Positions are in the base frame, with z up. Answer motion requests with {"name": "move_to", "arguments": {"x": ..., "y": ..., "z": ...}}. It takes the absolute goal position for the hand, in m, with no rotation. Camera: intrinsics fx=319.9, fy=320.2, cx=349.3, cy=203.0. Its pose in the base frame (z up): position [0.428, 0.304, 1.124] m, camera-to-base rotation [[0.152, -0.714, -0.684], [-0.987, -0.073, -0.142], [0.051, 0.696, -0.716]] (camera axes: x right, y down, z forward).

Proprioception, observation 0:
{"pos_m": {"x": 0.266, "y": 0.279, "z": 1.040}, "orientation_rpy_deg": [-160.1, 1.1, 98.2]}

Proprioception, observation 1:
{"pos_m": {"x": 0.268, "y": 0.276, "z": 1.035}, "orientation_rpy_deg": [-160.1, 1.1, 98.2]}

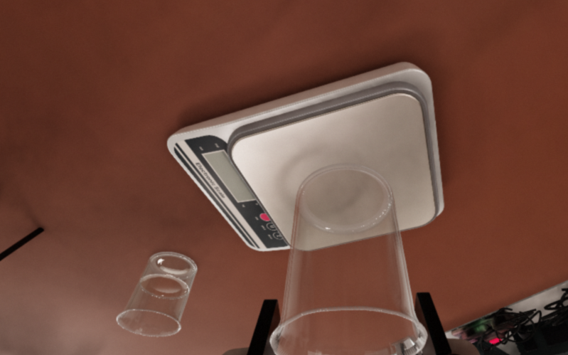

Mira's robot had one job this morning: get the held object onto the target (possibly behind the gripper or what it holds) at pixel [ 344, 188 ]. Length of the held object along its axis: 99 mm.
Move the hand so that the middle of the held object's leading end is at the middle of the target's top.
{"name": "move_to", "arguments": {"x": 0.252, "y": 0.273, "z": 1.005}}

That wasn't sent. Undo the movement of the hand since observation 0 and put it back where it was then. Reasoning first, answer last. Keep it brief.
Now at {"x": 0.268, "y": 0.276, "z": 1.035}
Move by {"x": -0.002, "y": 0.003, "z": 0.005}
x: 0.268 - 0.002 = 0.266
y: 0.276 + 0.003 = 0.279
z: 1.035 + 0.005 = 1.040
Answer: {"name": "move_to", "arguments": {"x": 0.266, "y": 0.279, "z": 1.040}}
